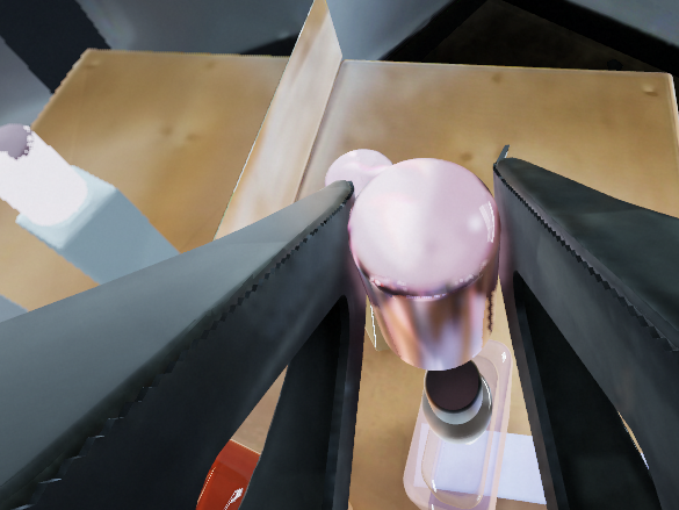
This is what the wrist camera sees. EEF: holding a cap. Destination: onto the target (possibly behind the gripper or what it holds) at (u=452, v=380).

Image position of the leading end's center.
(436, 308)
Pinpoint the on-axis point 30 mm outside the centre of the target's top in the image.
(441, 328)
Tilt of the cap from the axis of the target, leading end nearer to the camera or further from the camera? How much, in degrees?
Further, 0.6°
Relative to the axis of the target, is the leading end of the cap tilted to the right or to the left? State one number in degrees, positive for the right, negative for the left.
-1.3
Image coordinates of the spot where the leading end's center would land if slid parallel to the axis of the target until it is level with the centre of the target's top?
(448, 365)
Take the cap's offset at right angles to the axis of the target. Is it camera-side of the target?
No.
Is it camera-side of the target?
No.
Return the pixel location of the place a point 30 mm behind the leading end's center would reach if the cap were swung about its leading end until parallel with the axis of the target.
(416, 217)
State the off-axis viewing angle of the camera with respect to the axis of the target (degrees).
14.7°
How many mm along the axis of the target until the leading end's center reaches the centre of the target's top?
Can't tell exactly from nearly end-on: about 20 to 34 mm. A side view would help.
